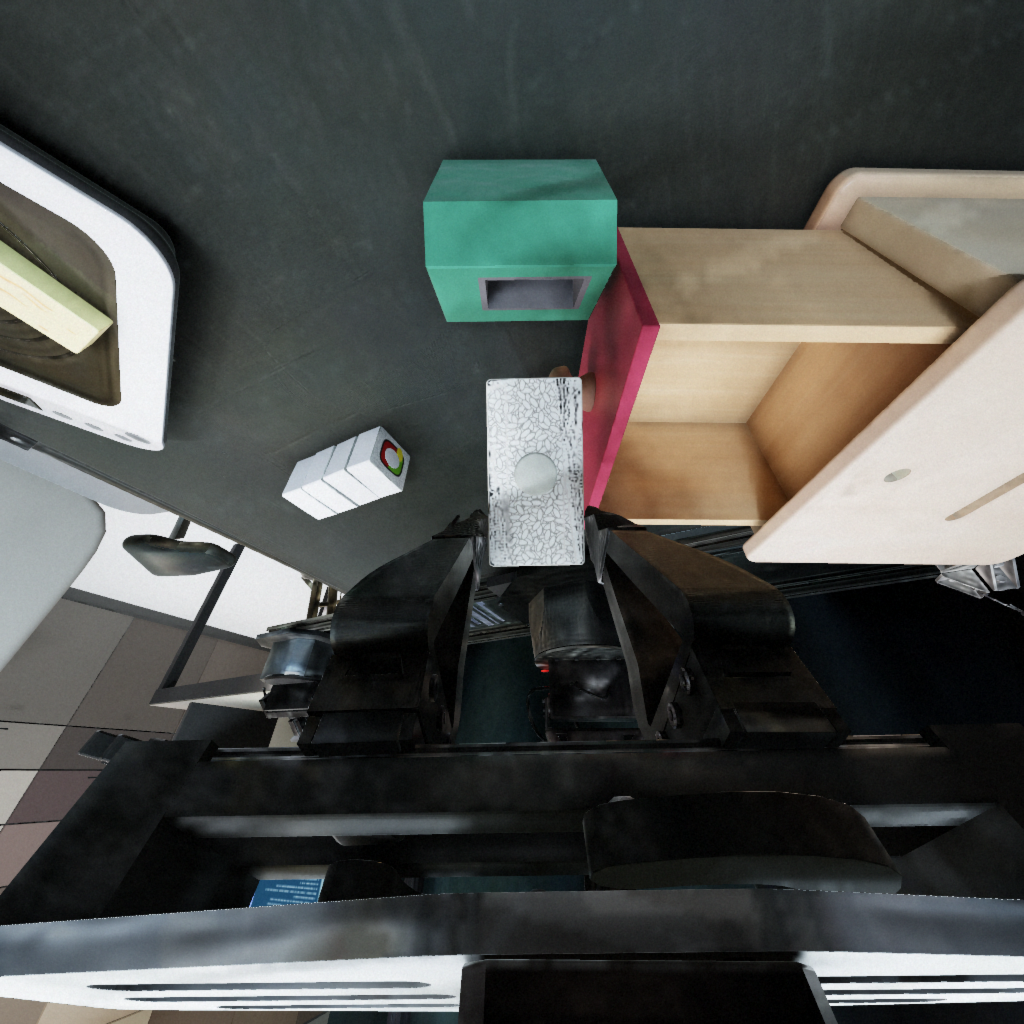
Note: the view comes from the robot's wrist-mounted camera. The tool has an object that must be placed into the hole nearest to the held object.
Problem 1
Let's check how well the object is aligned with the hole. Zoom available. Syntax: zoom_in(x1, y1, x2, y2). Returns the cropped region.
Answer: zoom_in(270, 220, 660, 610)
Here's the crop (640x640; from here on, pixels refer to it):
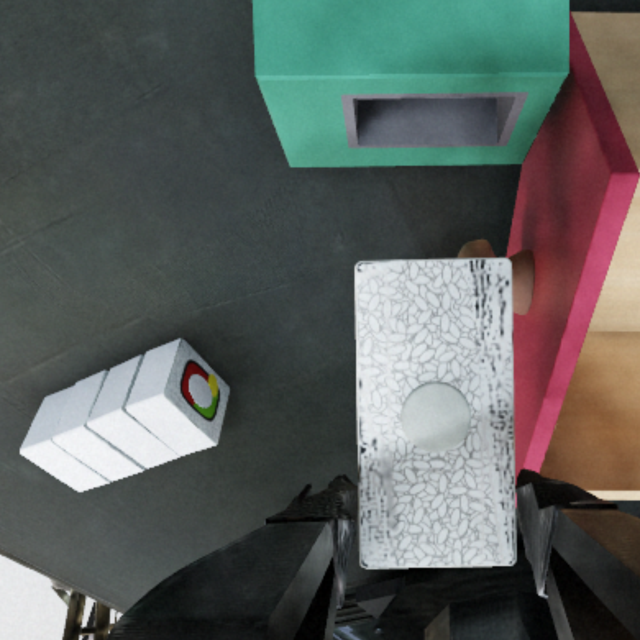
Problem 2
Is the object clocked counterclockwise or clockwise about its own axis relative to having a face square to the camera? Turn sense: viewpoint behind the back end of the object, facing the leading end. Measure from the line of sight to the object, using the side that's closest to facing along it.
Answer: Clockwise
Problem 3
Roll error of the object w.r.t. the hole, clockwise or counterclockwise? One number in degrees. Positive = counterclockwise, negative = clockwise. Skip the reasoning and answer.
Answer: 1
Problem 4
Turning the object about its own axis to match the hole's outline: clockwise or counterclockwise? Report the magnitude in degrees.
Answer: Clockwise, 1°
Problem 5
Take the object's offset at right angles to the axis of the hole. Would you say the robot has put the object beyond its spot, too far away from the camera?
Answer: No
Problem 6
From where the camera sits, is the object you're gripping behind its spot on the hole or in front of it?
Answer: In front
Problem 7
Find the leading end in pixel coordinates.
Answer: (431, 270)
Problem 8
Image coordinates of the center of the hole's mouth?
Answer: (431, 122)
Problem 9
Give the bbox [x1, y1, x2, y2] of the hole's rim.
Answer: [352, 96, 516, 145]
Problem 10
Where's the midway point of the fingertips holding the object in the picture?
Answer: (434, 486)
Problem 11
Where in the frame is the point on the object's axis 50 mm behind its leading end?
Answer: (434, 479)
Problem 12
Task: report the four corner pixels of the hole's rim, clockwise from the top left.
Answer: (352, 98), (516, 96), (498, 143), (358, 145)
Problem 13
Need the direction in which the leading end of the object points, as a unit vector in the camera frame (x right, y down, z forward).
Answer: [-0.02, -1.00, -0.10]
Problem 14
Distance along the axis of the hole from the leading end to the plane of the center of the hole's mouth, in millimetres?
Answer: 34.6 mm
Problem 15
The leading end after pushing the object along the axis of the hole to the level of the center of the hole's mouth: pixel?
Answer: (428, 117)
